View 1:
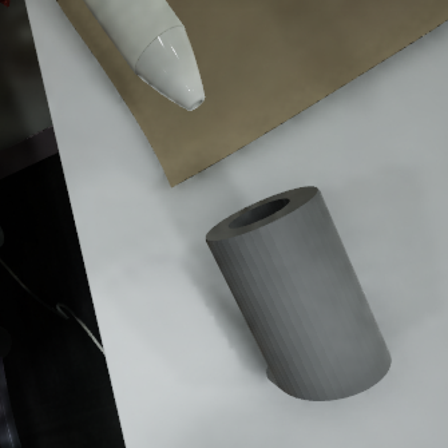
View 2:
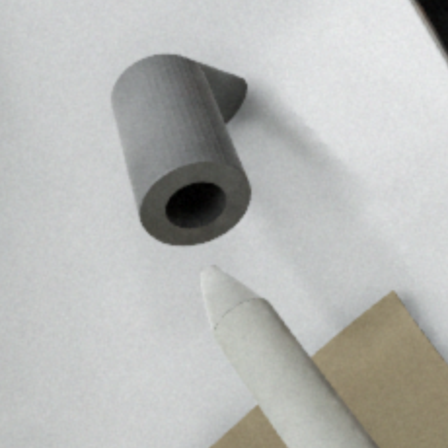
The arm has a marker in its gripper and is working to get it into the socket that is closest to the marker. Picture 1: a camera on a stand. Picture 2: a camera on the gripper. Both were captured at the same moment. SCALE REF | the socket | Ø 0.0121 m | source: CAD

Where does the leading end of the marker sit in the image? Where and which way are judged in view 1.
[197, 104]
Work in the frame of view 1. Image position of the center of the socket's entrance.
[257, 213]
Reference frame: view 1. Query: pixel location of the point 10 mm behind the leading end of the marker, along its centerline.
[163, 57]
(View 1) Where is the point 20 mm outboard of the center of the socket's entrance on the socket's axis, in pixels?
[213, 118]
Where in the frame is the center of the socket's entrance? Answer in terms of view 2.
[196, 205]
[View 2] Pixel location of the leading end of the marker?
[208, 271]
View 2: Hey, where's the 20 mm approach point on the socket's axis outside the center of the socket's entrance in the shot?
[223, 284]
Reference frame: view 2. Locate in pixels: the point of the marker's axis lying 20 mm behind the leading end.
[272, 364]
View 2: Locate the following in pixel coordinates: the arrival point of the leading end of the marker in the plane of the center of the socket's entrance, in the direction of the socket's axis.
[177, 178]
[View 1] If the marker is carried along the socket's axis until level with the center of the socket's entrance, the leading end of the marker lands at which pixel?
[254, 226]
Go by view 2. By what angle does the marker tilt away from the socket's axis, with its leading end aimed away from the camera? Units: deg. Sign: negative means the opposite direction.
-6
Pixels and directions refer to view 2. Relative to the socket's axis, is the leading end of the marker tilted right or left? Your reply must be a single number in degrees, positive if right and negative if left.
-13
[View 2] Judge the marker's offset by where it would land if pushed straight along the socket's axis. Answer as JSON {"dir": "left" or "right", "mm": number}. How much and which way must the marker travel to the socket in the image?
{"dir": "right", "mm": 2}
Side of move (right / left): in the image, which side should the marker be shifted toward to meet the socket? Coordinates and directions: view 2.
Right
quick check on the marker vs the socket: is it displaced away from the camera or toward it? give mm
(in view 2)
toward the camera, 9 mm
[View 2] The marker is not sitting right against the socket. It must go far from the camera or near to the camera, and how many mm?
Far from the camera, by 9 mm.
